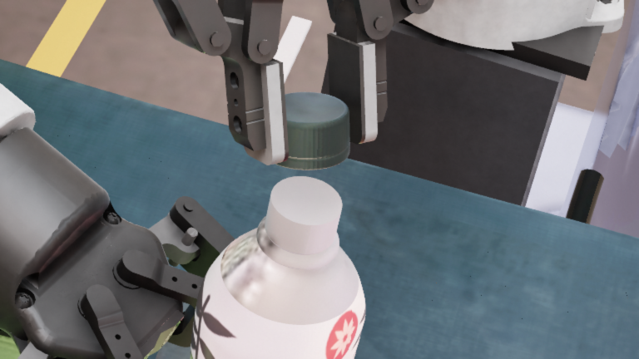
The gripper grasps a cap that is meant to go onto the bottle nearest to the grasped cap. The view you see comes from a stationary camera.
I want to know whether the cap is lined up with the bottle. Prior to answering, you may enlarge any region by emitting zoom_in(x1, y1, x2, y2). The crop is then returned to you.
zoom_in(210, 50, 420, 260)
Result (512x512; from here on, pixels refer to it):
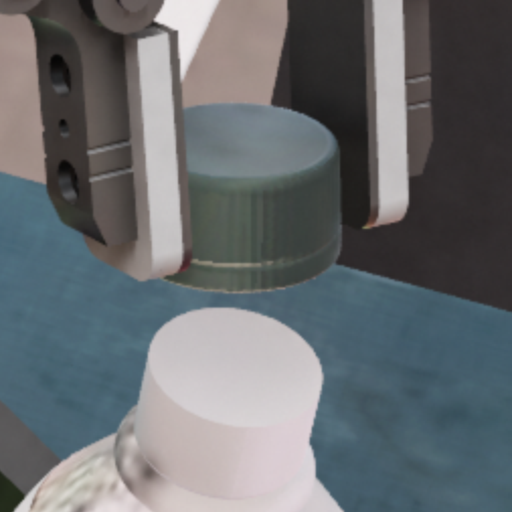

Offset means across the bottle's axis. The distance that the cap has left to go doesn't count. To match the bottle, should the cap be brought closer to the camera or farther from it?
Farther

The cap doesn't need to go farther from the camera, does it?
Yes, it does.

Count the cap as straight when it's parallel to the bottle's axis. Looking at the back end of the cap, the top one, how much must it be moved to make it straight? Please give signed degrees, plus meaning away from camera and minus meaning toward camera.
-14°

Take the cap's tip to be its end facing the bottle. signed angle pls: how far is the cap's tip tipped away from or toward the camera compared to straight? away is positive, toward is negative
-14°

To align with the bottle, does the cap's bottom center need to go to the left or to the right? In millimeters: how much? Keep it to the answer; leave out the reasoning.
3.9 mm right

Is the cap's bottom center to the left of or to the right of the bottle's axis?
left

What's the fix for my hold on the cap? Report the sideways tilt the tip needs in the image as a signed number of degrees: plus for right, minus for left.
-10°

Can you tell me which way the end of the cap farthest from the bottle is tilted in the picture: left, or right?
Left
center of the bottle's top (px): (235,365)
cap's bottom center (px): (233,248)
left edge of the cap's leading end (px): (127,242)
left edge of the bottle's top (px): (148,347)
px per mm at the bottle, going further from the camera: 4.3
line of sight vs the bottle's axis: 49 deg
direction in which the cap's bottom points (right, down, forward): [-0.02, 0.90, 0.44]
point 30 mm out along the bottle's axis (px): (267,215)
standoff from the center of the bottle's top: 24.4 mm
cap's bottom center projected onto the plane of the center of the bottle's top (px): (208,370)
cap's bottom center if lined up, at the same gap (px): (261,244)
